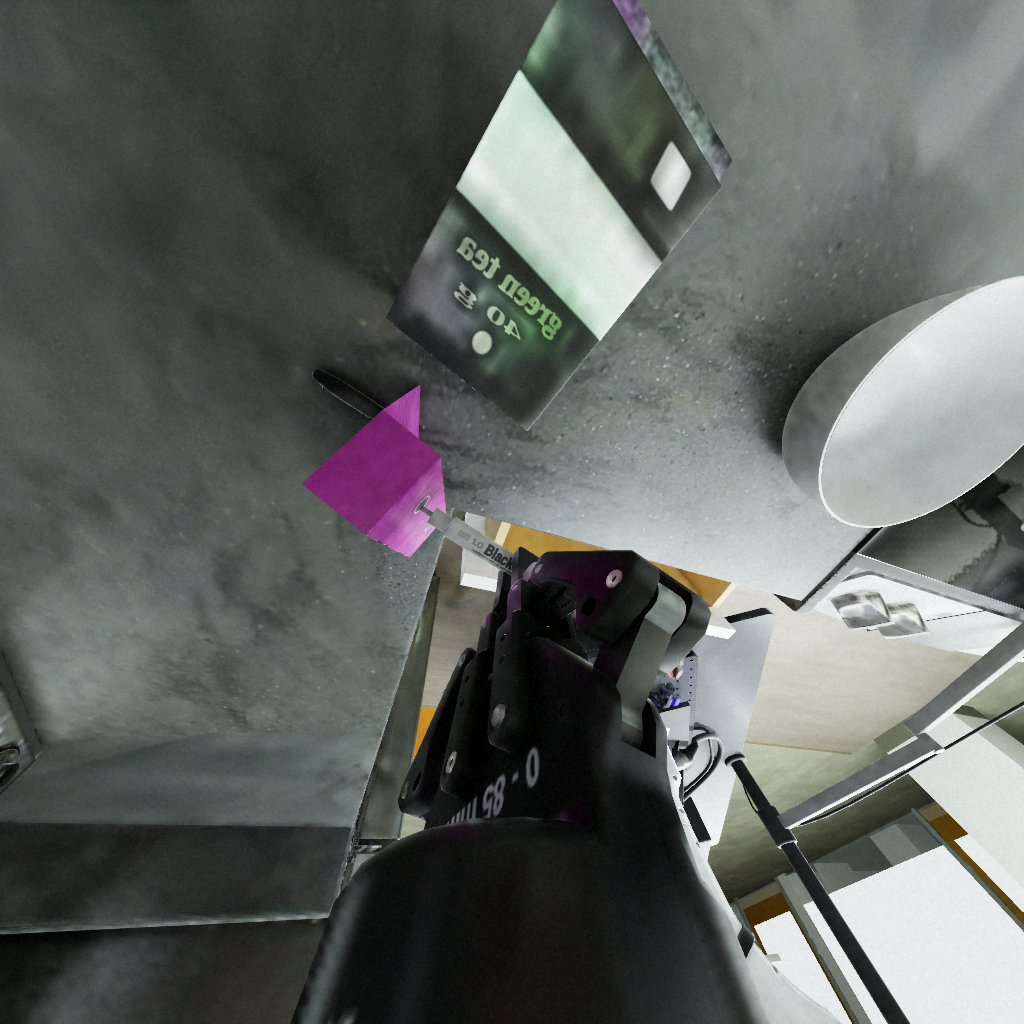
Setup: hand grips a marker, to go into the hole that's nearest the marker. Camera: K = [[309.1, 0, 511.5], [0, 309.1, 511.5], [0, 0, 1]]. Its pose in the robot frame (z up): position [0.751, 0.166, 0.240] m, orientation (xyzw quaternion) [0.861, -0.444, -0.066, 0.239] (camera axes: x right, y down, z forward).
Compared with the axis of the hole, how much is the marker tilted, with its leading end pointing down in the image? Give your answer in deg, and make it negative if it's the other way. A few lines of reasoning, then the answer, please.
Leading end at (420, 507)
50 mm back along its center line: (498, 557)
If it were straight, that would be at (494, 567)
The difference has a component of 10.7 px up in the image
At about 1.87 px/mm, that's 10.7 / 1.87 = 5.7 mm
Its rear end leans asin(5.7 / 50) = 7° that way, so its leading end points down in the image
=> 7
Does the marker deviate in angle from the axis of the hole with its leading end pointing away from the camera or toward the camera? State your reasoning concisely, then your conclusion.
If it were straight, the marker would be seen about 77° from end-on
It's seen about 87° from end-on
Its rear end leans 87 - 77 = 10° away from the camera, so its leading end points toward the camera
=> Toward
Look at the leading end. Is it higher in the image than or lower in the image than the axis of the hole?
Lower
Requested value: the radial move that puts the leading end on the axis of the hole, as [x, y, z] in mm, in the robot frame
[-2.1, -2.8, -7.1]
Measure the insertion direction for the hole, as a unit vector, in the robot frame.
[0.00, 0.93, -0.36]
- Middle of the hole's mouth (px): (422, 504)
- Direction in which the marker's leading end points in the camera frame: [-0.82, -0.55, -0.19]
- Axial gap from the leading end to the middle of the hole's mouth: 2.1 mm
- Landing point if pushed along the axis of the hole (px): (417, 504)
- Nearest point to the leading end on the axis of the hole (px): (425, 506)
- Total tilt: 11 degrees
